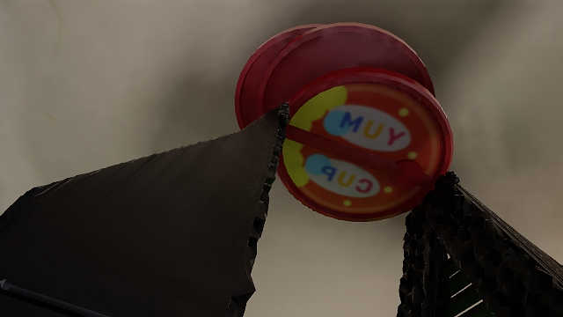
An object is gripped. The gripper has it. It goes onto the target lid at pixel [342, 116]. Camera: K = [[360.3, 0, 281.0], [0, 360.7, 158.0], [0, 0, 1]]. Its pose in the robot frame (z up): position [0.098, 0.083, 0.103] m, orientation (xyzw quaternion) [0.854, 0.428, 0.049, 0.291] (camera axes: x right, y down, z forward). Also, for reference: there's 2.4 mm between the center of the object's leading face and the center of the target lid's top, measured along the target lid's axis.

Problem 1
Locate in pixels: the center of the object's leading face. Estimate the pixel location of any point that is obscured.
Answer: (357, 150)
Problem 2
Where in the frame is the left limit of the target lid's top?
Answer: (256, 116)
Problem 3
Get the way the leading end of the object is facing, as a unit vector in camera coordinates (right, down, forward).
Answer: [0.16, -0.55, 0.82]
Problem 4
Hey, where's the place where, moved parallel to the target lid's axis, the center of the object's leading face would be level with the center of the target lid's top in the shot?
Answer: (357, 145)
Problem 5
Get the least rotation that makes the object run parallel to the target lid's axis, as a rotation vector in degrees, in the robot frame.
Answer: [-1, -1, 0]
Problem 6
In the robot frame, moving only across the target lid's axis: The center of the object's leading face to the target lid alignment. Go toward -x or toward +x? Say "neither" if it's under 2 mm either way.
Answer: -x
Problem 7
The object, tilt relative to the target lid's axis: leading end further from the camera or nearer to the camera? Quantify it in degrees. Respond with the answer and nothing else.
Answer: 1 degree nearer
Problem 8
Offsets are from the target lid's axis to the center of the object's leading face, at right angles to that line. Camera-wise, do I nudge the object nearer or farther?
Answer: nearer
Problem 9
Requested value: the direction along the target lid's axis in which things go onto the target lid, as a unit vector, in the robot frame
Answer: [0.00, 0.00, -1.00]
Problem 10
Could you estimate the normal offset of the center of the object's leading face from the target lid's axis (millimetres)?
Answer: 11
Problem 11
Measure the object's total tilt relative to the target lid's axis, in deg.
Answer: 1
